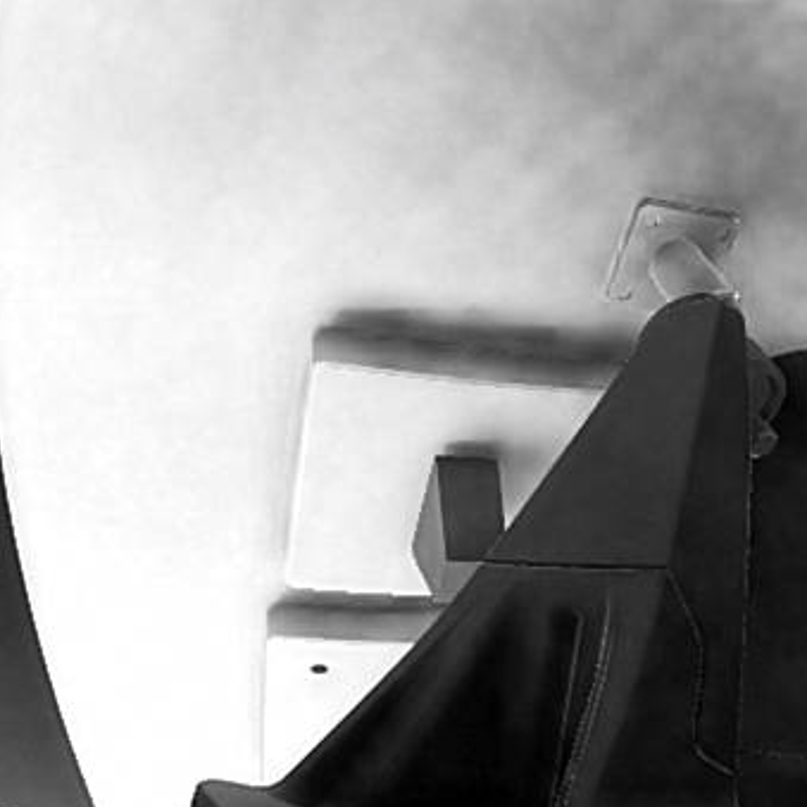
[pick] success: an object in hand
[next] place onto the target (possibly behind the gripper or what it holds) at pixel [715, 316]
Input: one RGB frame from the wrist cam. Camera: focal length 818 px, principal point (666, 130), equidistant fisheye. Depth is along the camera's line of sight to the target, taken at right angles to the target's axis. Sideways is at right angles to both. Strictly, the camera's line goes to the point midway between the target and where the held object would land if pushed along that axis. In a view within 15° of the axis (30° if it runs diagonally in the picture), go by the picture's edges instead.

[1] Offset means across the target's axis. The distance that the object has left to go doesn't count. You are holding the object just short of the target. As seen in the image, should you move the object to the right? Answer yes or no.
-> Yes

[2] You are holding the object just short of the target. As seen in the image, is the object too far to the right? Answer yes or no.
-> No
